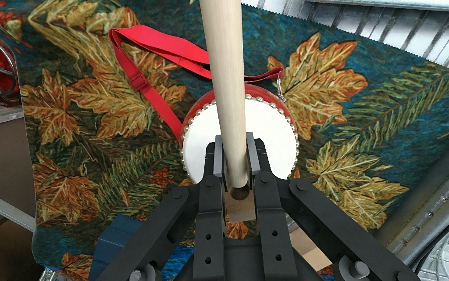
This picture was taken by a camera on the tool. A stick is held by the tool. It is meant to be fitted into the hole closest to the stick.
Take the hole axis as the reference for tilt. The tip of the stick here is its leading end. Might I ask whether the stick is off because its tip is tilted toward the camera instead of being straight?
Yes
